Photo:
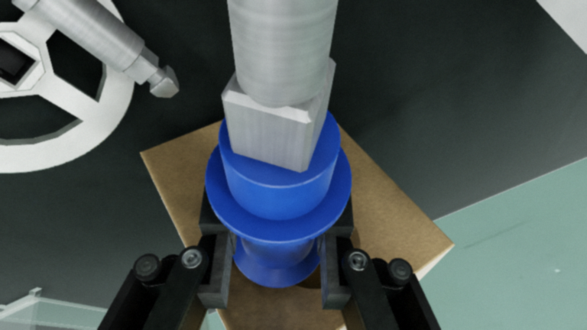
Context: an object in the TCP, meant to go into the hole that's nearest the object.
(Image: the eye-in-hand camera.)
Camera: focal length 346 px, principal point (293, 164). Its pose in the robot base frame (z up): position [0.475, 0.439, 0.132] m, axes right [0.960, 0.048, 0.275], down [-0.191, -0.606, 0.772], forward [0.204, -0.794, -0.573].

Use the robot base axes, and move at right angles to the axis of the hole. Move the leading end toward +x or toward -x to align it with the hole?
+x
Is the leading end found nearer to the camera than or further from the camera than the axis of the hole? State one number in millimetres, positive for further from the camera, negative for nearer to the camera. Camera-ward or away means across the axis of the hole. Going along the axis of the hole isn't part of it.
-5
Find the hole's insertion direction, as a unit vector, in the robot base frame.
[0.00, -1.00, 0.00]
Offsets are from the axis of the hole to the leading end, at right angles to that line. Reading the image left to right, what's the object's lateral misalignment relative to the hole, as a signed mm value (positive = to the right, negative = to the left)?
-12 mm
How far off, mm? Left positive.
12 mm
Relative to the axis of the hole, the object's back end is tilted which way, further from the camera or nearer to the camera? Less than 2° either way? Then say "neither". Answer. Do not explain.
nearer
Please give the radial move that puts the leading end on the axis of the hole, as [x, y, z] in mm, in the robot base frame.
[13.1, 0.0, 0.1]
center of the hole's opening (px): (312, 240)
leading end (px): (277, 239)
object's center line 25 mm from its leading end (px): (278, 208)
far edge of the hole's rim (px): (315, 199)
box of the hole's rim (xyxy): [263, 199, 360, 288]
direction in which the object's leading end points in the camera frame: [-0.05, 0.53, 0.85]
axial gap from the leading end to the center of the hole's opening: 7 mm
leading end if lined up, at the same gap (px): (314, 231)
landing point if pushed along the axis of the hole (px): (277, 248)
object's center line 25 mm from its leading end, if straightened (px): (278, 201)
